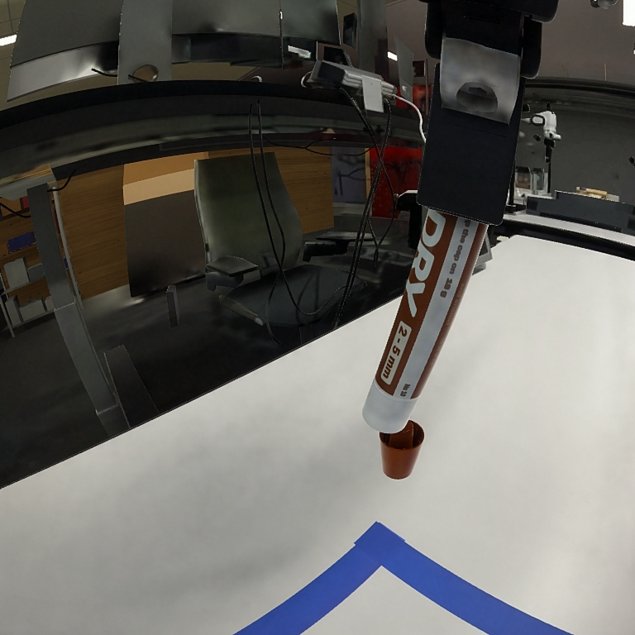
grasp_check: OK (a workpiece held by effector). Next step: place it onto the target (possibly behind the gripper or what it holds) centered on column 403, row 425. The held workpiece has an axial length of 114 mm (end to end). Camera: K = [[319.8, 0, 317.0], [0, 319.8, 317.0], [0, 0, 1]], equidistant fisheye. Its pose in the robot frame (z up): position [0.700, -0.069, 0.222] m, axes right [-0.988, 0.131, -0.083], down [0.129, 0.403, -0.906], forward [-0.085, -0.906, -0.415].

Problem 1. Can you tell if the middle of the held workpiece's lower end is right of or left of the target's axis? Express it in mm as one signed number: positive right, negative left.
-8

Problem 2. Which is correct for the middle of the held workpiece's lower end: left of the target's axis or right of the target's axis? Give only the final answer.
left

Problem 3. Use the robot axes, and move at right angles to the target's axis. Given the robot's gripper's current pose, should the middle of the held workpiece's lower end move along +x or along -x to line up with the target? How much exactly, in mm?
9 mm -x

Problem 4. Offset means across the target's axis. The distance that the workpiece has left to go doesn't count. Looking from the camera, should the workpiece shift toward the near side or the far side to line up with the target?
Far side

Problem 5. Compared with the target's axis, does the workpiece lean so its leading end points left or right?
left

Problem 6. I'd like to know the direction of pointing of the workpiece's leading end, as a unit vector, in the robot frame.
[0.25, -0.10, -0.96]

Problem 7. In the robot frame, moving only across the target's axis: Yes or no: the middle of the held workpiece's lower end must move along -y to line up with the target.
yes

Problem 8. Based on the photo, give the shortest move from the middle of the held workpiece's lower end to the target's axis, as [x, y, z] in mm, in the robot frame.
[-9.2, -2.3, 0.0]

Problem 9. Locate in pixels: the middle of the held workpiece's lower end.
[384, 416]

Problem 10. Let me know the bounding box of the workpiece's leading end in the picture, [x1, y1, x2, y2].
[361, 400, 405, 434]

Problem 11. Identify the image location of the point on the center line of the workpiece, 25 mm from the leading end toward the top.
[406, 364]

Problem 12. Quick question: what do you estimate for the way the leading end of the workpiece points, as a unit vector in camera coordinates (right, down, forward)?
[-0.19, 0.87, 0.47]

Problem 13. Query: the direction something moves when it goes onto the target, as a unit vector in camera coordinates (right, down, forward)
[0.08, 0.91, 0.41]

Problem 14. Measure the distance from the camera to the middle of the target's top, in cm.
13.4 cm

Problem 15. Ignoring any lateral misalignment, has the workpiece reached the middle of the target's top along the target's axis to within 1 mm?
no

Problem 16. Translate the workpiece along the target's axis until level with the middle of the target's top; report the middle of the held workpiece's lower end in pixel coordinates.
[383, 433]
